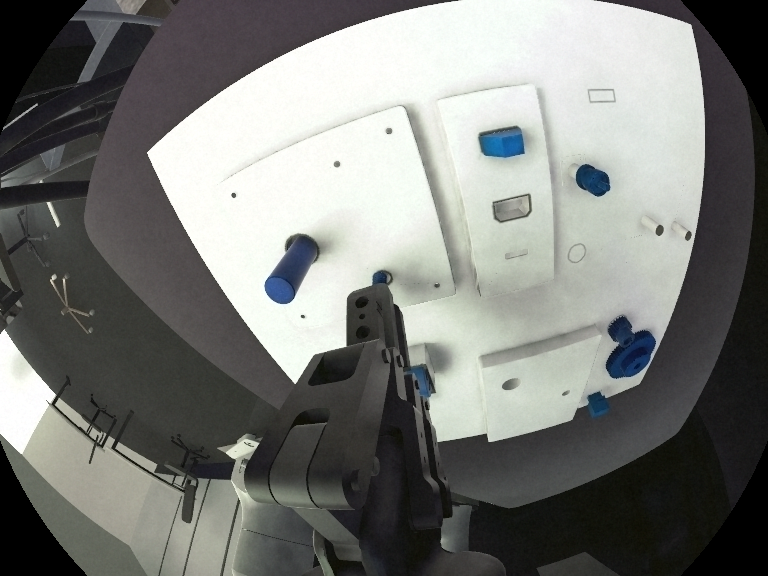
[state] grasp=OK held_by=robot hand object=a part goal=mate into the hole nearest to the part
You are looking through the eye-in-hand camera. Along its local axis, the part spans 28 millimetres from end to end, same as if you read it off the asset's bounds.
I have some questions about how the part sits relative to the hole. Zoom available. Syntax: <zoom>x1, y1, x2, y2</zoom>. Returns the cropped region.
<zoom>320, 220, 420, 320</zoom>
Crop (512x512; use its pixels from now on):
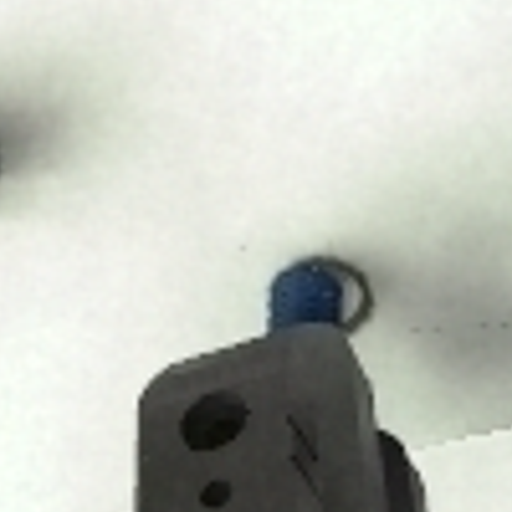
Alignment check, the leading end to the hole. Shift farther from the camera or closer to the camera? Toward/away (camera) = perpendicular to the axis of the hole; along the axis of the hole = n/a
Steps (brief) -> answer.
Leading end at (307, 287), hole at (320, 301)
Gap along the axis ≈ 2.3 mm
Pushed straight in, it lands at (308, 276)
Its miss has a component of 23.9 px closer to the camera
Scale that way ≈ 7.46 px/mm
Offset = 23.9 / 7.46 = 3.2 mm
Answer: Farther
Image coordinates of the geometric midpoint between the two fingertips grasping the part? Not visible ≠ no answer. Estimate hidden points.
(288, 475)
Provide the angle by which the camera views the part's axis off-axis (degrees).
48
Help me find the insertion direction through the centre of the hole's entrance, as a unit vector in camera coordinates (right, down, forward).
[0.05, -0.58, 0.82]
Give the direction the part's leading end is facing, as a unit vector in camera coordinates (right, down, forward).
[0.06, -0.77, 0.64]
